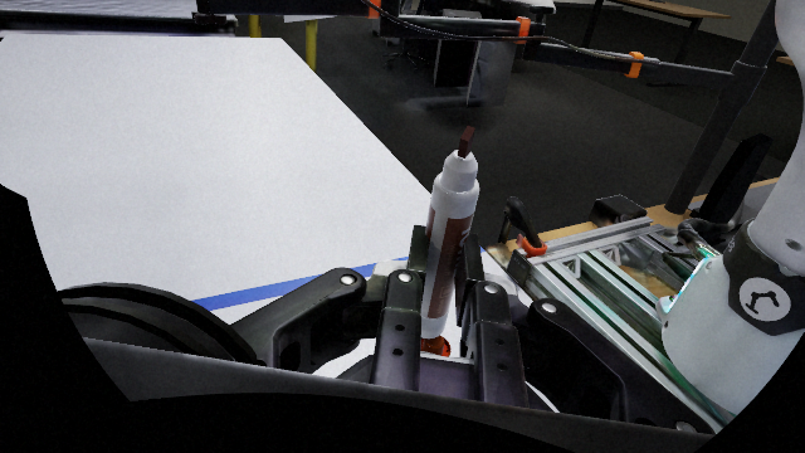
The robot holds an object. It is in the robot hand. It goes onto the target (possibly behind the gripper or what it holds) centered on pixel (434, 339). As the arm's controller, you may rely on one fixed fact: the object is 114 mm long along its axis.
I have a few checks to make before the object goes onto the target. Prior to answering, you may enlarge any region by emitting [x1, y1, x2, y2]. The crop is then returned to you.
[370, 240, 500, 370]
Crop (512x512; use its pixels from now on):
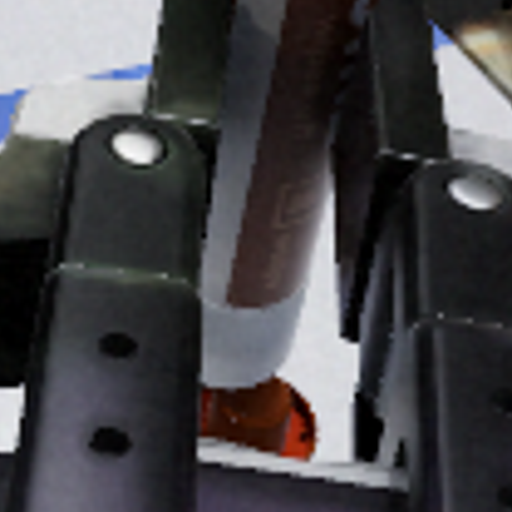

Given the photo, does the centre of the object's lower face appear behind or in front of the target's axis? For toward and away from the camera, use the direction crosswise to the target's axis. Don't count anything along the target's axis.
behind

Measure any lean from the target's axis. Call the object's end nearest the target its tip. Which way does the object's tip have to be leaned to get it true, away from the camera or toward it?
Toward

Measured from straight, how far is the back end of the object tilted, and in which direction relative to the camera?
10°, toward the camera

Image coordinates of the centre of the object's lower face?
[224, 328]

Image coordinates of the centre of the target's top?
[253, 392]

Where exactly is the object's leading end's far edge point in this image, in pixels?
[237, 272]

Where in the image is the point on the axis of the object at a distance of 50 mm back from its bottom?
[280, 68]

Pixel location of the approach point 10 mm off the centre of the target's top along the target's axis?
[266, 337]

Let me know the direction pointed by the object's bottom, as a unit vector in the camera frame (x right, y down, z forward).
[-0.08, 0.72, 0.69]

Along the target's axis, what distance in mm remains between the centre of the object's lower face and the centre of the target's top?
4.0 mm

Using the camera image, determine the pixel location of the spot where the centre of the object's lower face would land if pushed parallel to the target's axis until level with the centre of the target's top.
[220, 349]

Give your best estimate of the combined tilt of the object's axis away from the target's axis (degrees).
10 deg
